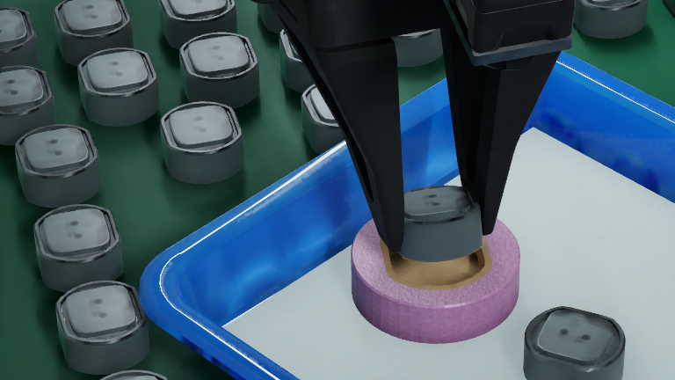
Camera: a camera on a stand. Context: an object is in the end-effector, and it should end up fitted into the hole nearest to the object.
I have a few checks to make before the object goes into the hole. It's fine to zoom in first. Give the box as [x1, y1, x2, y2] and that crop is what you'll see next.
[350, 150, 540, 340]
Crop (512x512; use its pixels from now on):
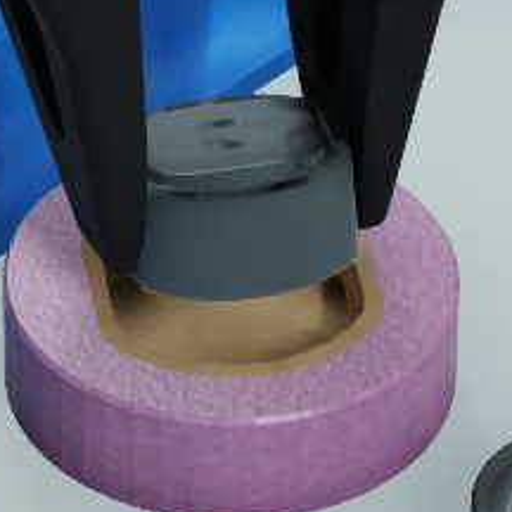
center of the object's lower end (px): (239, 253)
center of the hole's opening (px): (230, 272)
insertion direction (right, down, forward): [0.02, 0.79, 0.61]
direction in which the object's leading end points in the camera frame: [0.10, 0.92, 0.37]
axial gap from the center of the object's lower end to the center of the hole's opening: 4.7 mm
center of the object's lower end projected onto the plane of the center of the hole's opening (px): (239, 287)
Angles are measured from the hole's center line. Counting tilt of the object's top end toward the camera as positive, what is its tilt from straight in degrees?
-16°
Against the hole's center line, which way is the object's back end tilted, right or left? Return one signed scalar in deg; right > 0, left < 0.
-5
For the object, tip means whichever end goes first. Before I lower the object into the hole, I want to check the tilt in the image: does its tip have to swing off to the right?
No
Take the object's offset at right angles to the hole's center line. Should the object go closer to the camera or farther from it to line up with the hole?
Farther
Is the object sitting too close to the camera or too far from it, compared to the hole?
Too close
